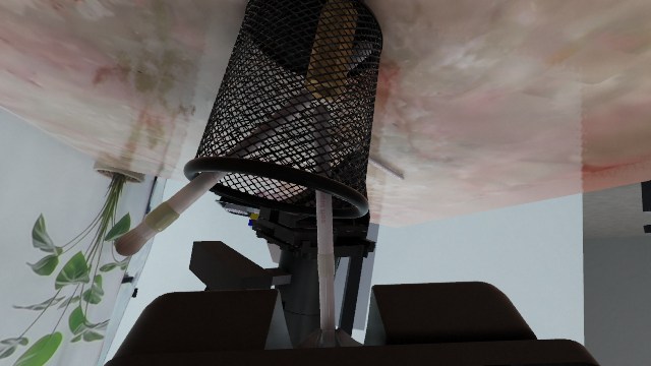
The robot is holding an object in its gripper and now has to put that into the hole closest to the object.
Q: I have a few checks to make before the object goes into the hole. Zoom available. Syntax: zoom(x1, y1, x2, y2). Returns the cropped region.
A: zoom(260, 70, 370, 180)
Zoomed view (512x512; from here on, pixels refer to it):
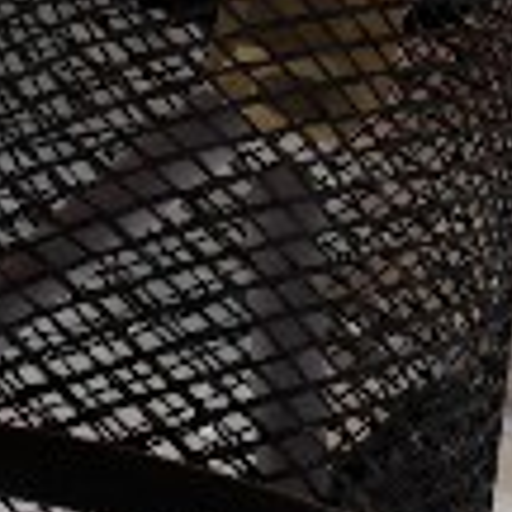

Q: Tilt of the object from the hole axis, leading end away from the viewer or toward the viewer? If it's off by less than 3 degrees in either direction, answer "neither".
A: toward

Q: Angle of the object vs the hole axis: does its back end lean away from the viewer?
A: yes

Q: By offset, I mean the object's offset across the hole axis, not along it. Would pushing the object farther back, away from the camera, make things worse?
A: Yes

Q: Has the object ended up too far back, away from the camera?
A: Yes

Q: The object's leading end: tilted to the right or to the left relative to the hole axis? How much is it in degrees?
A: left, 14 degrees

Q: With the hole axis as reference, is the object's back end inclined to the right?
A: yes

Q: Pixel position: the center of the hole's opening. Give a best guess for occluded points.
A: (293, 96)

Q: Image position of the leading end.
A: (281, 167)

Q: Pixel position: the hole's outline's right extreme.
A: (335, 105)

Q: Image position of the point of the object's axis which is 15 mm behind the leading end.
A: (286, 319)

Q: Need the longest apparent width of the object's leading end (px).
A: 60 px

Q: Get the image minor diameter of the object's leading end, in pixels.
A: 14 px

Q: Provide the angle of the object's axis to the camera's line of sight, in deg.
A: 77 degrees

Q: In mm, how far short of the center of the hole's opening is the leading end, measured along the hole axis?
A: 6.9 mm

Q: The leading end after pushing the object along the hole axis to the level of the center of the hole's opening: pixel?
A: (294, 105)
